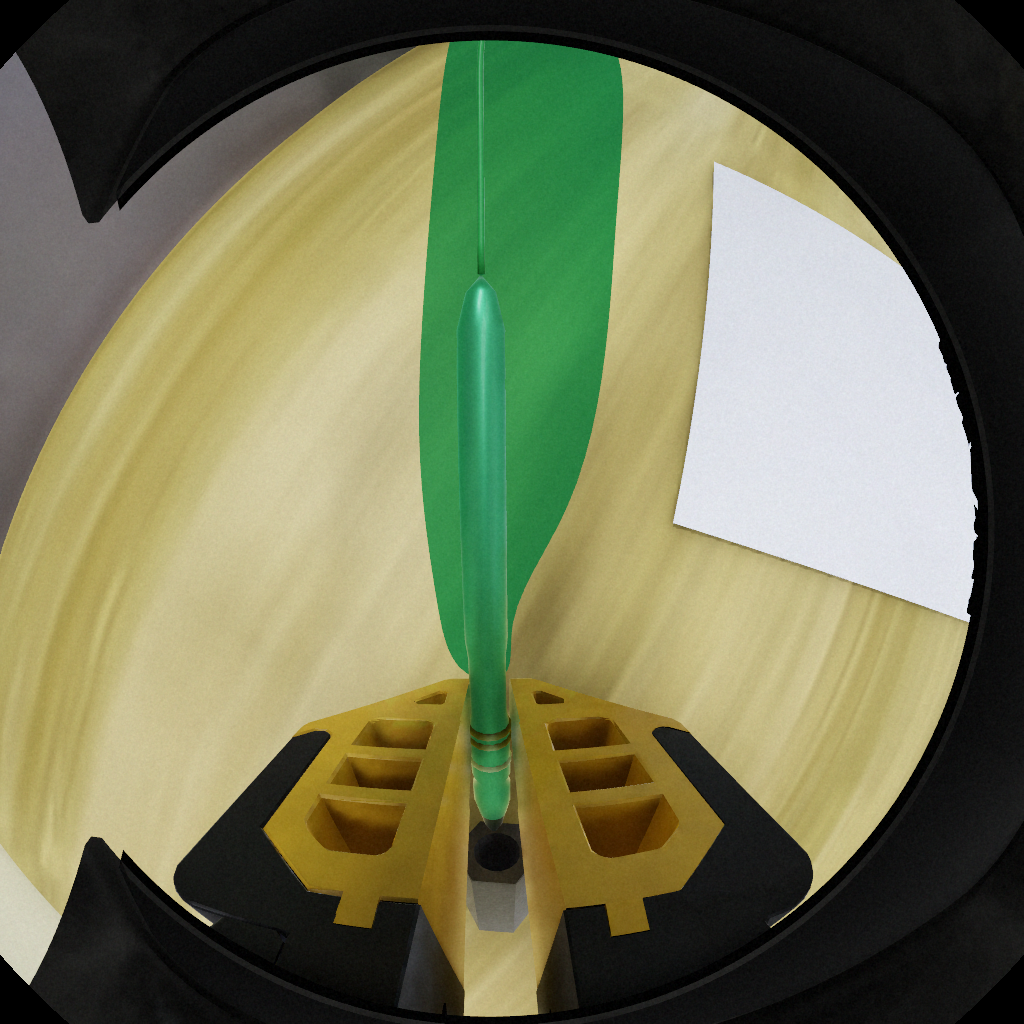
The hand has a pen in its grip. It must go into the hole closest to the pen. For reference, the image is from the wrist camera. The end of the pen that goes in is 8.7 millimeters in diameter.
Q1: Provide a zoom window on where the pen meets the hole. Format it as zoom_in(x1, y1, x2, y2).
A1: zoom_in(410, 730, 560, 880)
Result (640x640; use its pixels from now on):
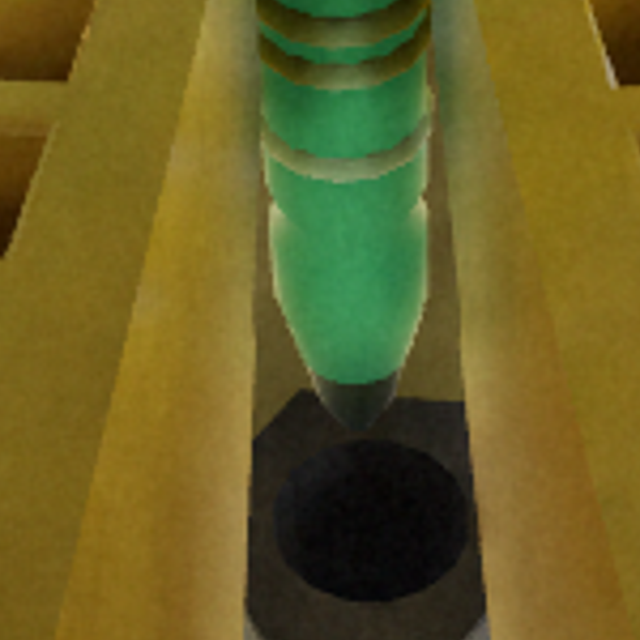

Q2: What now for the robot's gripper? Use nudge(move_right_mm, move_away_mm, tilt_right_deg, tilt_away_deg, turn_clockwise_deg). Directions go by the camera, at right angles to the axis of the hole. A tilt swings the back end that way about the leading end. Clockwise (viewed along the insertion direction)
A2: nudge(0.6, -4.1, 0, -6, 0)
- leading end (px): (358, 422)
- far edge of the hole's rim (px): (367, 438)
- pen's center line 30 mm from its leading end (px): (343, 111)
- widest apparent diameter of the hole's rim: 199 px
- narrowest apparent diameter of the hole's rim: 162 px
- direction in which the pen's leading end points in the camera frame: [0.00, 0.96, 0.29]
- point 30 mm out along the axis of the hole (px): (363, 280)
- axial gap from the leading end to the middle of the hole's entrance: 6.3 mm
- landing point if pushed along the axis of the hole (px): (359, 466)
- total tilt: 5.6°
